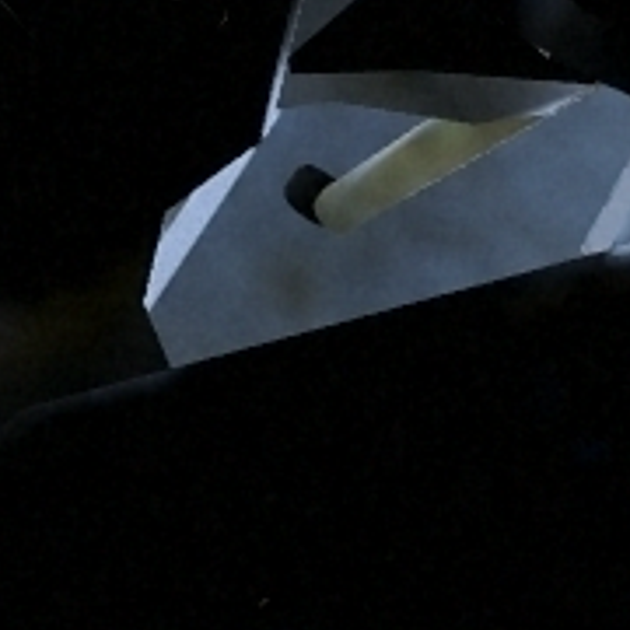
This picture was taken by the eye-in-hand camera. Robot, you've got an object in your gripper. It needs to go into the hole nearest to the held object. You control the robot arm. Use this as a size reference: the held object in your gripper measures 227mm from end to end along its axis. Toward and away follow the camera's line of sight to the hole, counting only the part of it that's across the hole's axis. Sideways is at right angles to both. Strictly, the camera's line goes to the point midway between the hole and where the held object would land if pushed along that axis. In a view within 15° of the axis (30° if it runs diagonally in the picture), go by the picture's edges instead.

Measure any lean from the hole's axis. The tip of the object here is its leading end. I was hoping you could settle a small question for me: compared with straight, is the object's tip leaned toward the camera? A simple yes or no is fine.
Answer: No

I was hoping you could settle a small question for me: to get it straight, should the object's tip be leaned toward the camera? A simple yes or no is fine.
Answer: Yes

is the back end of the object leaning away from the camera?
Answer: no

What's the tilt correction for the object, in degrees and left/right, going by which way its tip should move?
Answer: 10° right

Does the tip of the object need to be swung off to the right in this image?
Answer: Yes.

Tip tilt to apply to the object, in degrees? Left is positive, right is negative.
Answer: -10°

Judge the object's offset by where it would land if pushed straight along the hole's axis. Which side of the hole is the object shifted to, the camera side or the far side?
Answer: The camera side, 3 mm.
